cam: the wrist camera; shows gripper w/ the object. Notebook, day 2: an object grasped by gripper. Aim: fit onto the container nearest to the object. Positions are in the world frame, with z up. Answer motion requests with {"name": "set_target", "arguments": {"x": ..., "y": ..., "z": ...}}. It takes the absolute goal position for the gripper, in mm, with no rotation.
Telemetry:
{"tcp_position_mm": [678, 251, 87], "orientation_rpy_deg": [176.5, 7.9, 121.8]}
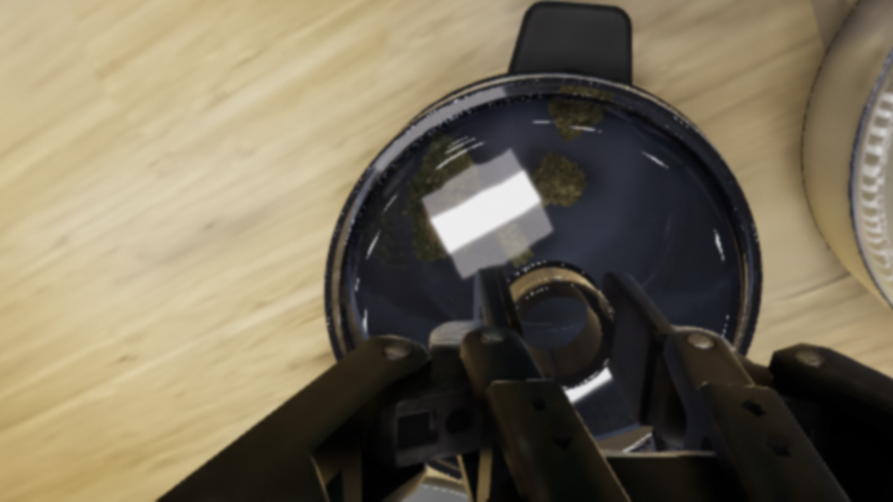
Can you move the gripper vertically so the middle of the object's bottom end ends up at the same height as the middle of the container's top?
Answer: {"name": "set_target", "arguments": {"x": 678, "y": 251, "z": 74}}
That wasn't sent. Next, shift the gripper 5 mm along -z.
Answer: {"name": "set_target", "arguments": {"x": 678, "y": 251, "z": 82}}
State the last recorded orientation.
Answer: [176.5, 7.9, 121.8]
